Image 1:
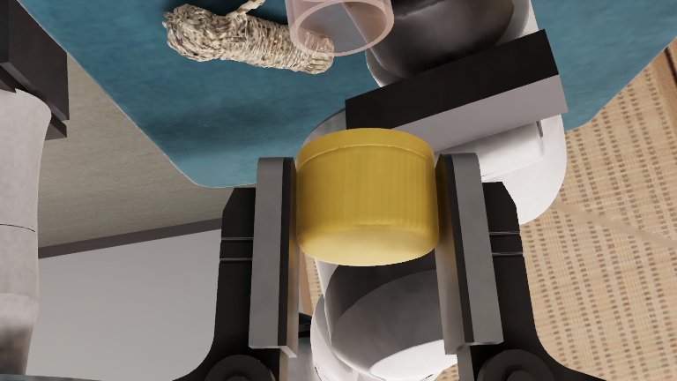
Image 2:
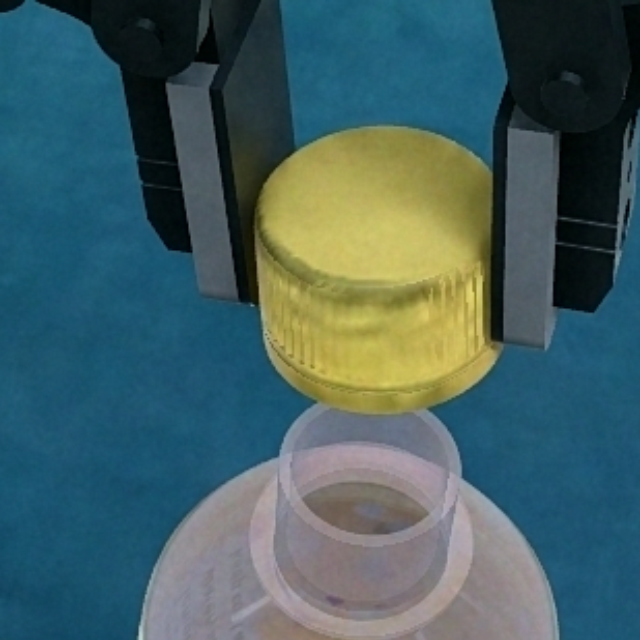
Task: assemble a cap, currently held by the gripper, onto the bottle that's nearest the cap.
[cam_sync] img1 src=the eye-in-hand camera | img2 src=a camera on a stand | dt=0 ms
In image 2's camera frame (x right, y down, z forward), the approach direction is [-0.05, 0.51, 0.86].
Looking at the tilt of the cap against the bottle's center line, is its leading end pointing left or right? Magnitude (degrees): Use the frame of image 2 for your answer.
Right, 8 degrees
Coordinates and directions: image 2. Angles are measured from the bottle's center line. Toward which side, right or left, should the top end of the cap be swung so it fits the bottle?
right
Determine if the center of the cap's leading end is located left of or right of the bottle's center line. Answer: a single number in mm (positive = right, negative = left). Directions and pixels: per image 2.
-0.6
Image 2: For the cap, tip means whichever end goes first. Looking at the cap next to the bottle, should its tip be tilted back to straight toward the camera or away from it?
Its tip should be tilted back away from the camera.
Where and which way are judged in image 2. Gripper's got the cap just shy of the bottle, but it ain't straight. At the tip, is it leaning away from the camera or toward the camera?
Toward
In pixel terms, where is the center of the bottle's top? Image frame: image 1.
(342, 29)
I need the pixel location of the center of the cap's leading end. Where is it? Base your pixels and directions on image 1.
(364, 161)
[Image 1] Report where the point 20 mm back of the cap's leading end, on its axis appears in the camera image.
(367, 247)
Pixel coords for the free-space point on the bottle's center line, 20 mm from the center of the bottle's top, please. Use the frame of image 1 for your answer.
(356, 105)
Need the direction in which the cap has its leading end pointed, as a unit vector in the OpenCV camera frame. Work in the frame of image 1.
[-0.01, -0.92, 0.39]
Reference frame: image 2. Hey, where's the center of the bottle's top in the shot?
(370, 466)
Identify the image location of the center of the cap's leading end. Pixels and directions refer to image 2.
(385, 323)
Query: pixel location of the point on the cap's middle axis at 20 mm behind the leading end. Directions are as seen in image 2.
(378, 204)
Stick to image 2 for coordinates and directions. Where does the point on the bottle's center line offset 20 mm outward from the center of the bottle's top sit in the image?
(381, 386)
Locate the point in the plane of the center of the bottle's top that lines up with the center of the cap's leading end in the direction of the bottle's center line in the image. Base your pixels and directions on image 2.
(366, 464)
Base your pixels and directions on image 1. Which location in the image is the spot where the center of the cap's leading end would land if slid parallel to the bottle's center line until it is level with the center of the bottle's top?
(339, 30)
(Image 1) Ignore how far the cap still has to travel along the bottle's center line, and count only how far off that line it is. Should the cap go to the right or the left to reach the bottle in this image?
The right
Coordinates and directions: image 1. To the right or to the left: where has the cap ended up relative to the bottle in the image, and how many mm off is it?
To the left, 0.6 mm
